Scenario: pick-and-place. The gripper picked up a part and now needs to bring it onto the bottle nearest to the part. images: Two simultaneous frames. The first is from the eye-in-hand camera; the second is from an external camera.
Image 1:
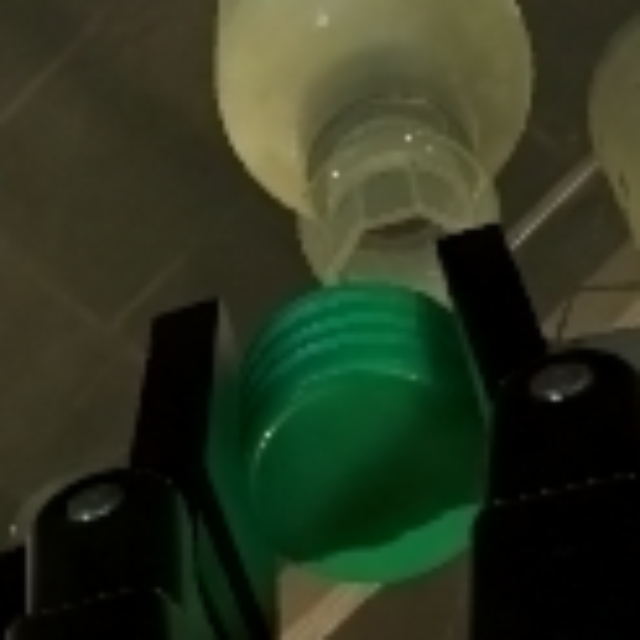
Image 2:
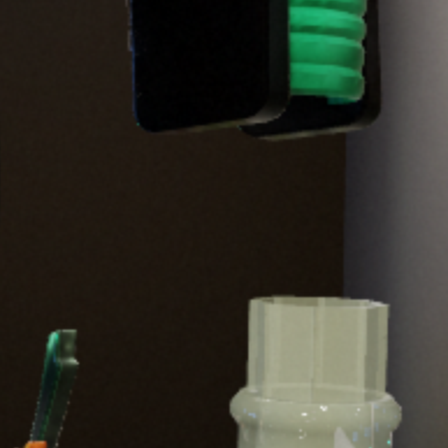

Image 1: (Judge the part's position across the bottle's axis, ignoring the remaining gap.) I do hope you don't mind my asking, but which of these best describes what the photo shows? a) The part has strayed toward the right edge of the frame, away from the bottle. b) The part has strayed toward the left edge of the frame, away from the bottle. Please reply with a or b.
b

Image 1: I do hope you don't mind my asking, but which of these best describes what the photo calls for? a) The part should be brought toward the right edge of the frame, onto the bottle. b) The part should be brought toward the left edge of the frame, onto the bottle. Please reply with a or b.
a

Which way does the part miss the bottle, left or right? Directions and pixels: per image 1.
left

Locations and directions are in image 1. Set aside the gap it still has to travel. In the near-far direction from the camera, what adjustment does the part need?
Move it farther from the camera.

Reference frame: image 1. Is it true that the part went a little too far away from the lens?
No
